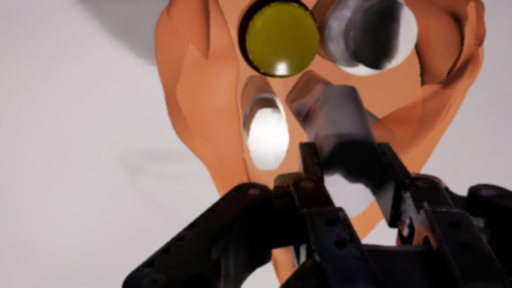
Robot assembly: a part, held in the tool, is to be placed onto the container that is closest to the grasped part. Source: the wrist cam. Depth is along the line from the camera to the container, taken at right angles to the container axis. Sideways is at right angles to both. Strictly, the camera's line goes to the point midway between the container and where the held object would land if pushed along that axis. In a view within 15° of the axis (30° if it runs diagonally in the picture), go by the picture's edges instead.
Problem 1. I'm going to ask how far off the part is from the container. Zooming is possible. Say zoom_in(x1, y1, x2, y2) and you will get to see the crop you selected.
zoom_in(180, 0, 440, 260)
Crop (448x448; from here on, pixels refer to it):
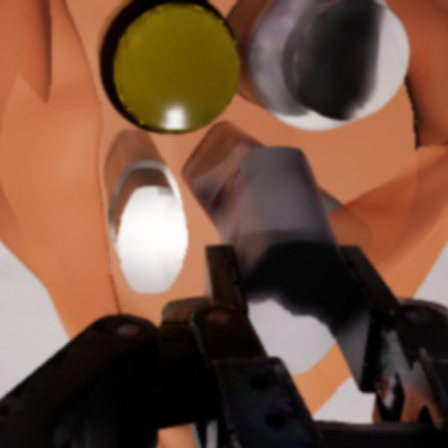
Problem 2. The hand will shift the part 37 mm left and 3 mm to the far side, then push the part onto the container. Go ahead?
No. Swing the part's back end 13° right and 12° to the near side, pivoting on its leading end. Then make that move, and guide it straight on.
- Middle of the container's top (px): [152, 241]
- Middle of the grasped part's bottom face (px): [266, 213]
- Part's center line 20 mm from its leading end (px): [276, 253]
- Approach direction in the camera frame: [-0.06, -0.35, 0.93]
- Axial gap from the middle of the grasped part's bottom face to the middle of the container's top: 31 mm
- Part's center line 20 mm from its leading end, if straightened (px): [285, 235]
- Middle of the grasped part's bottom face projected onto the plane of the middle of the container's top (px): [244, 187]
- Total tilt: 17°
